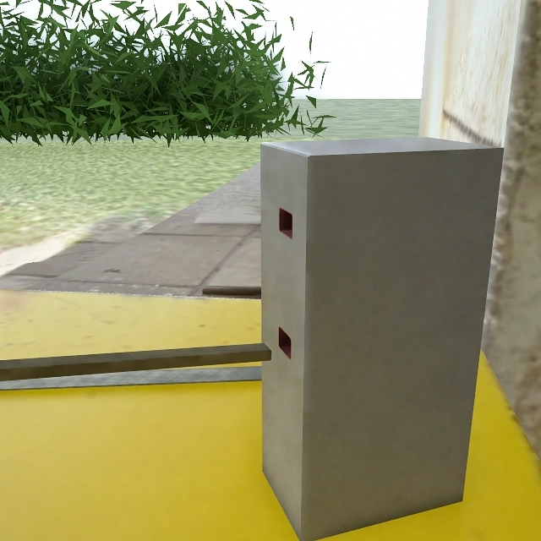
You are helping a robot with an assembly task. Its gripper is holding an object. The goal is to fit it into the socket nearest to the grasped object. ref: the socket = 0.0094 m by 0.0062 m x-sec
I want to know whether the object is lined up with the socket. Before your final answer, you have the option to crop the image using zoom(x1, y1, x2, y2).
zoom(180, 260, 360, 440)
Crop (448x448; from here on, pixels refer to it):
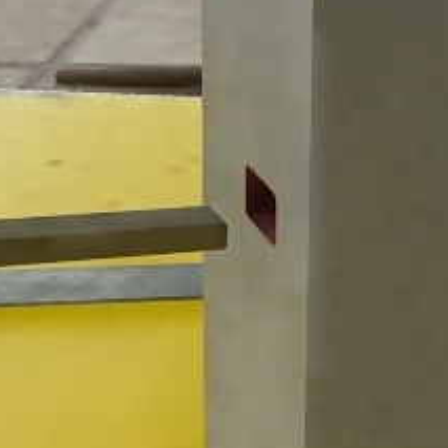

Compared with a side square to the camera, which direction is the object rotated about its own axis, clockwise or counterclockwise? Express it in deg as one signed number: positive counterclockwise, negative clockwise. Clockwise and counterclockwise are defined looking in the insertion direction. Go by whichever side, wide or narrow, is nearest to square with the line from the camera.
-22

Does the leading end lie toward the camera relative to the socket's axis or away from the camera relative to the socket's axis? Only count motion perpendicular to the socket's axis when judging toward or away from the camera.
Toward

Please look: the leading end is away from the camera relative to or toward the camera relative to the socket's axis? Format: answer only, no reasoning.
Toward

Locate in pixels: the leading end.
(219, 227)

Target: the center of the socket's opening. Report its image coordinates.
(260, 204)

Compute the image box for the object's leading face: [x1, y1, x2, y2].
[209, 203, 230, 251]

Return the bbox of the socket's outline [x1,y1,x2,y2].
[245, 163, 276, 248]

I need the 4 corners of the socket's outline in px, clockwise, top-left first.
(245, 163), (276, 195), (275, 248), (245, 213)

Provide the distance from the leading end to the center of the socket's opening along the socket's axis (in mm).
6

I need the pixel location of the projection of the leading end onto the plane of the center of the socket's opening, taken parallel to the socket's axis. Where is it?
(271, 219)
